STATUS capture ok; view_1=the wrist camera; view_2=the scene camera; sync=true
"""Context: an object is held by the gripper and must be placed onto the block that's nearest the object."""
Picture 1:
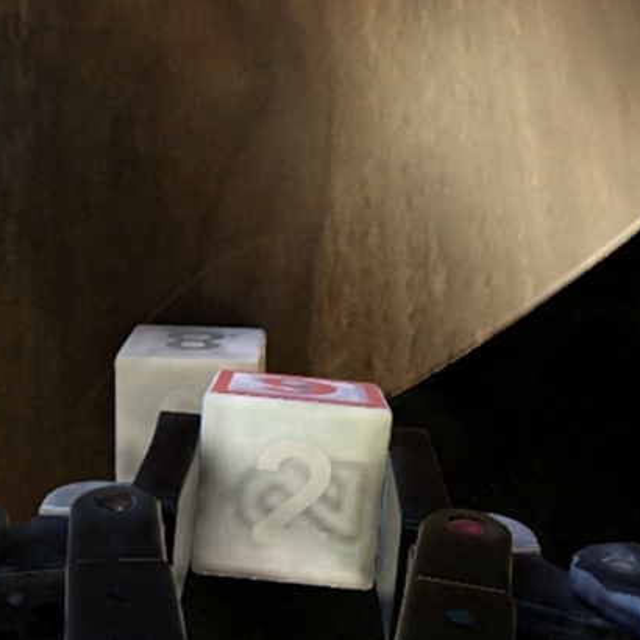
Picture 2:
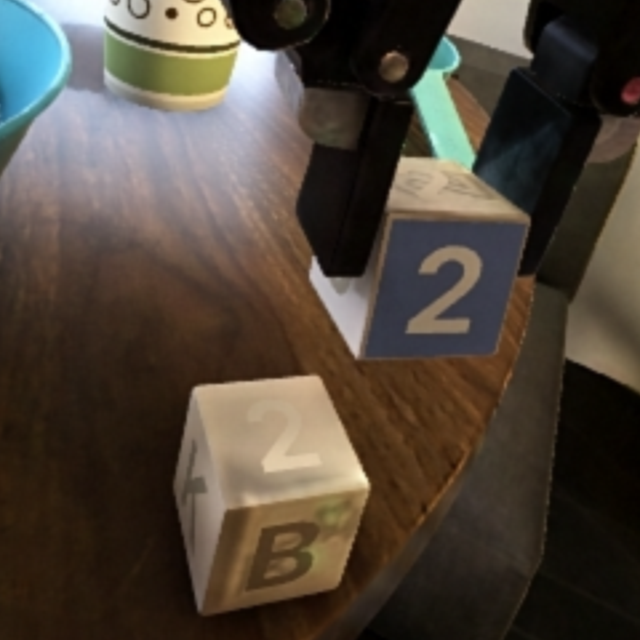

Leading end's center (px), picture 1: (290,456)
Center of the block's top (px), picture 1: (186,427)
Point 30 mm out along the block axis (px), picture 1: (169,478)
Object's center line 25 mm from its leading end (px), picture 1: (289,486)
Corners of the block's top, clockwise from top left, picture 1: (114,355), (260,360), (257,498), (115,492)
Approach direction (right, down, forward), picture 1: [0.05, -0.28, 0.96]
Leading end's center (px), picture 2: (396,316)
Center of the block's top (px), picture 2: (278,432)
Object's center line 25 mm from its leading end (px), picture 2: (421,203)
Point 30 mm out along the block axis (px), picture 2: (309,312)
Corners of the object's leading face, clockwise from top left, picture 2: (306,278), (428,278), (498,358), (356,364)
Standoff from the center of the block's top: 24.8 mm
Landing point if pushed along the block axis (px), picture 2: (368,408)
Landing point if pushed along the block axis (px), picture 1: (293,416)
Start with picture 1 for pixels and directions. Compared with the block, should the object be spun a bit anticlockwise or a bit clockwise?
anticlockwise
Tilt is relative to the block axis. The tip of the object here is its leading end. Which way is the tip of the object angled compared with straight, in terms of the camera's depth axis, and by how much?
Away from the camera, 8°
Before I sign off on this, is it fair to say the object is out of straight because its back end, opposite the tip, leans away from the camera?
No
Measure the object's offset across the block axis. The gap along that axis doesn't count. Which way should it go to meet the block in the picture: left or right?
Left
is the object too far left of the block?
no
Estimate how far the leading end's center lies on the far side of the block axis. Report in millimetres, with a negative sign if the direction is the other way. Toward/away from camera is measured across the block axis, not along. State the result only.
-7.1
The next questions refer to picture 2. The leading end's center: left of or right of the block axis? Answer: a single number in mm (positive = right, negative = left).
16.3
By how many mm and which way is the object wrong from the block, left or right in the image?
16.3 mm right
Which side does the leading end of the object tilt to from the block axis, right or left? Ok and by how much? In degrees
Right, 4°
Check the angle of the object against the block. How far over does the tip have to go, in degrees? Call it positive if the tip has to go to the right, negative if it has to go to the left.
-4°
